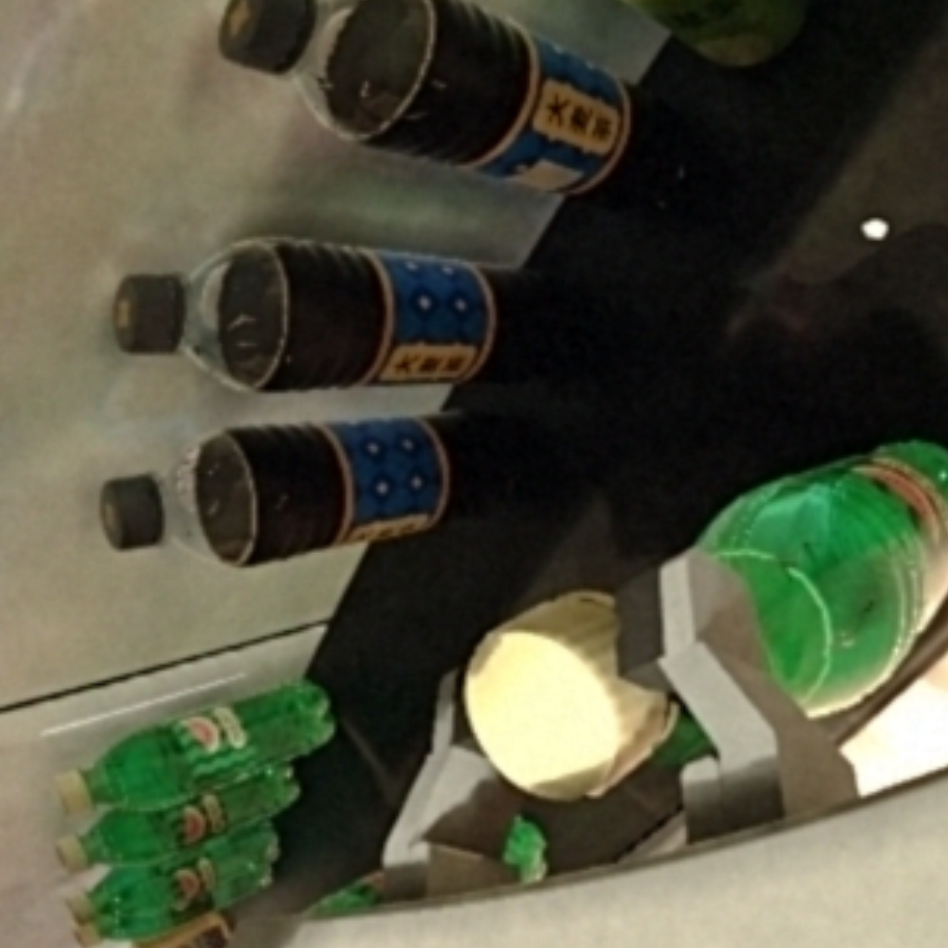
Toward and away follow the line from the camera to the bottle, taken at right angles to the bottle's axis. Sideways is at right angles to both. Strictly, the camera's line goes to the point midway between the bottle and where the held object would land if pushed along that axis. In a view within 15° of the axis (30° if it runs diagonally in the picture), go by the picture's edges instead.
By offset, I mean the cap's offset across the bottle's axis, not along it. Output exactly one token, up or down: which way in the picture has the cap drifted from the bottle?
up
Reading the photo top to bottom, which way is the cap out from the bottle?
Toward the top
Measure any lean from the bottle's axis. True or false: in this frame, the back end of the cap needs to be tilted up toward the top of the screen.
True
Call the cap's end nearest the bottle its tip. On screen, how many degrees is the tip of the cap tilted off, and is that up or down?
3°, up
